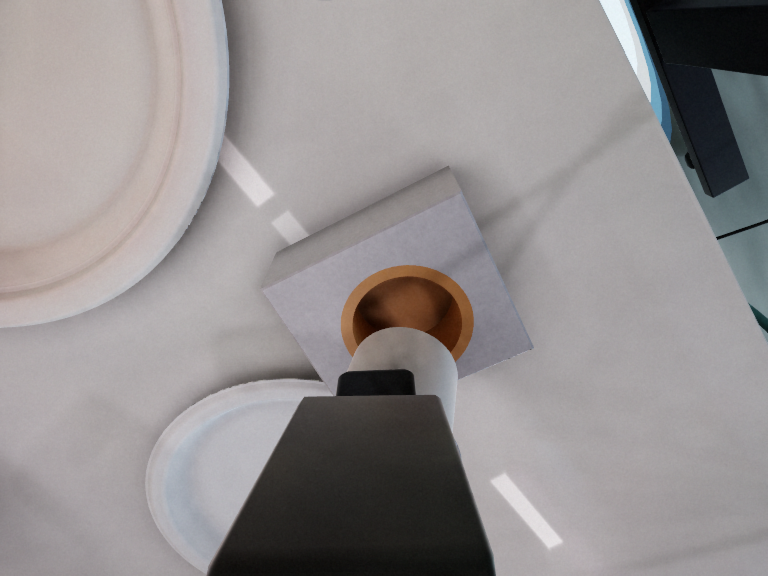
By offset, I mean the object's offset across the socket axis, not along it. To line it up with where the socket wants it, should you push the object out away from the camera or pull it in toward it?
Pull in

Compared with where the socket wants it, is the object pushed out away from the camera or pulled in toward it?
Pushed out

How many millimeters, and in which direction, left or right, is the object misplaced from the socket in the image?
2.5 mm, left

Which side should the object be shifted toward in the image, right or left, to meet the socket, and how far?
Right, 2.5 mm

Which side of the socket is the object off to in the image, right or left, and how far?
Left, 2.5 mm

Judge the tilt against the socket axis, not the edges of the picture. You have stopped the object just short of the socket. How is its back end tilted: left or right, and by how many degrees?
Left, 11°

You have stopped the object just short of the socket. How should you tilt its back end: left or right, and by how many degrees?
Right, 11°
